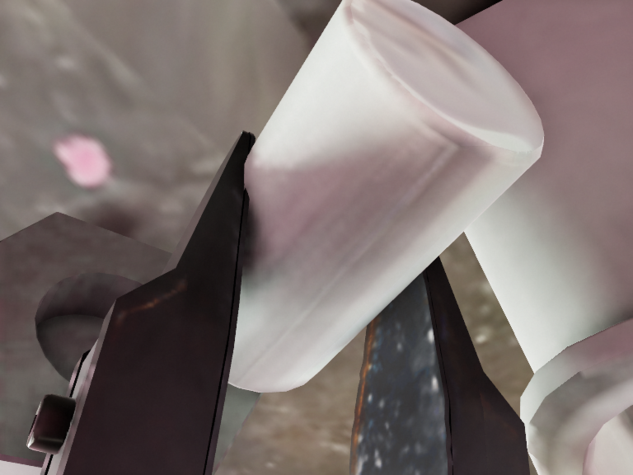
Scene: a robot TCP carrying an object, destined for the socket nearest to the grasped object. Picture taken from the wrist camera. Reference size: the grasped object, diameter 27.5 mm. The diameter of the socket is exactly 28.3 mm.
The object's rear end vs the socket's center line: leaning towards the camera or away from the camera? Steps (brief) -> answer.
If it were straight, the object would be seen about 53° from end-on
It's seen about 43° from end-on
Its rear end leans 53 - 43 = 10° towards the camera, so its leading end points away from the camera
Answer: towards

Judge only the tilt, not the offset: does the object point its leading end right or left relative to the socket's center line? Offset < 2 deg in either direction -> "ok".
ok
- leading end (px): (249, 318)
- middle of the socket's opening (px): (121, 334)
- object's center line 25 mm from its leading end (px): (328, 219)
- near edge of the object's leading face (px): (212, 380)
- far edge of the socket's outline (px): (157, 292)
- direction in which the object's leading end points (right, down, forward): [-0.50, 0.61, 0.61]
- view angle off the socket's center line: 45 deg
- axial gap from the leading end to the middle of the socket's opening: 18.3 mm
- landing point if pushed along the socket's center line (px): (197, 384)
